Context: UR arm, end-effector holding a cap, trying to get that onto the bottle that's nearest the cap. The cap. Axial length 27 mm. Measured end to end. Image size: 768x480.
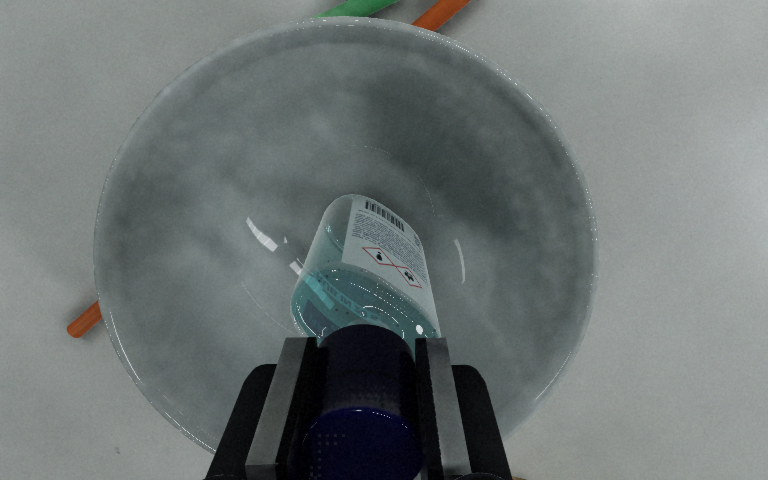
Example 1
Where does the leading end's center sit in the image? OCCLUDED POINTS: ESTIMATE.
[364, 365]
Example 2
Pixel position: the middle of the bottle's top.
[367, 341]
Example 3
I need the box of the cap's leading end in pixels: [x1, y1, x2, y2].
[313, 323, 414, 403]
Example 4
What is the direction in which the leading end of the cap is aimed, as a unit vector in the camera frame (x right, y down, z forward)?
[-0.01, -0.44, 0.90]
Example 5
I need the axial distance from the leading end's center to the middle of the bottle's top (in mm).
22.5 mm
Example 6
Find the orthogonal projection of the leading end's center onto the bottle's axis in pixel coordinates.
[365, 391]
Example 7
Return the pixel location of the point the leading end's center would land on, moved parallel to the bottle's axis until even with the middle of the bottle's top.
[366, 318]
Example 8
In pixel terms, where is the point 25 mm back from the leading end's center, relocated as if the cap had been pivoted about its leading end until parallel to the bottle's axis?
[359, 442]
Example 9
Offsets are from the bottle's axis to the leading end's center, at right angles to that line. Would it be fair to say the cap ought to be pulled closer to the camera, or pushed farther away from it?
pushed
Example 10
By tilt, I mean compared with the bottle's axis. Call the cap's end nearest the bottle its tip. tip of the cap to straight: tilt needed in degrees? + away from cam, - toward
+6°
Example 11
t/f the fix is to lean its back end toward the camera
true
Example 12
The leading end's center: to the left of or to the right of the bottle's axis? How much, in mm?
Left, 0.6 mm
